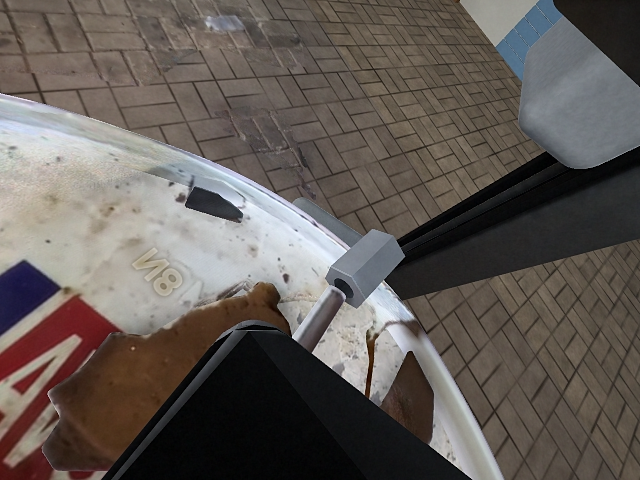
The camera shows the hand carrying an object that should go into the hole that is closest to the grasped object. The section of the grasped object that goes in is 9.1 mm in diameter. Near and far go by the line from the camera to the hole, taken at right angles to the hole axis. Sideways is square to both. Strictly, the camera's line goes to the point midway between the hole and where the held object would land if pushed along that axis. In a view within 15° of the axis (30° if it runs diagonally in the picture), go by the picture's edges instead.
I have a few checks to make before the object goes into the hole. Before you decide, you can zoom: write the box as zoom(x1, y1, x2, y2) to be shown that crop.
zoom(270, 250, 380, 360)
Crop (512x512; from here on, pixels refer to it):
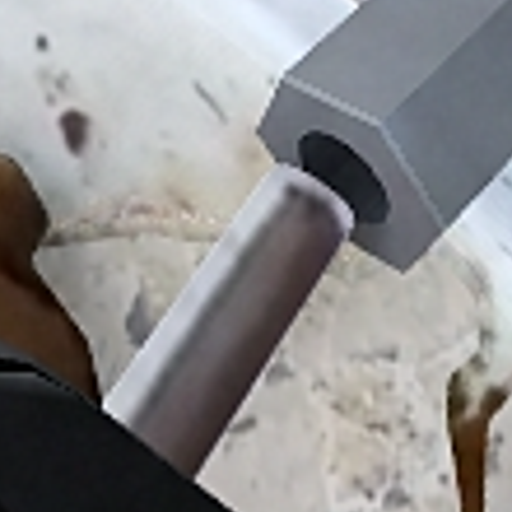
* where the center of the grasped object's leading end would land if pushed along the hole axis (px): (326, 180)
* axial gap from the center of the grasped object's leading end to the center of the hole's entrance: 1.5 mm

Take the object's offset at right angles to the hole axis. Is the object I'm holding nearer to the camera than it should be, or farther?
It's farther than it should be.

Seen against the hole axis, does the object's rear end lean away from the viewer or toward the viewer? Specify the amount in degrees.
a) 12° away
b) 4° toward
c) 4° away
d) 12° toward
a
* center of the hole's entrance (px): (342, 178)

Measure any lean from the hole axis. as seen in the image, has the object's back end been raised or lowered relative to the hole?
it's been lowered.

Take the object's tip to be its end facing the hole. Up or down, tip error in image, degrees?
Up 11°
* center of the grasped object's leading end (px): (315, 191)
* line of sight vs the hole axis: 63°
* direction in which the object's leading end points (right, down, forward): [0.57, -0.75, 0.35]
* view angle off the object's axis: 76°
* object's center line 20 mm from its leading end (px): (181, 392)
